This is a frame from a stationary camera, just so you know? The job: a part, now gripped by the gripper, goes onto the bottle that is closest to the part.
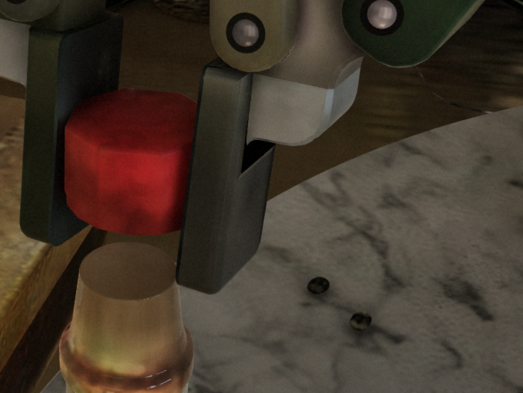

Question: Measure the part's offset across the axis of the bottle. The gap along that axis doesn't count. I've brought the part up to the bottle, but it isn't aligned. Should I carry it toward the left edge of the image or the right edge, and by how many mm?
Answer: The left edge, 1.6 mm
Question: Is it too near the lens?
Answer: Yes
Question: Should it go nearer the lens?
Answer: No
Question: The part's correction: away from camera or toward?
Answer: Away from the camera.
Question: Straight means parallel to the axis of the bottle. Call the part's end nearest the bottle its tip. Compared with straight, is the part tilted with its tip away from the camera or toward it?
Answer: It's tilted with its tip toward the camera.
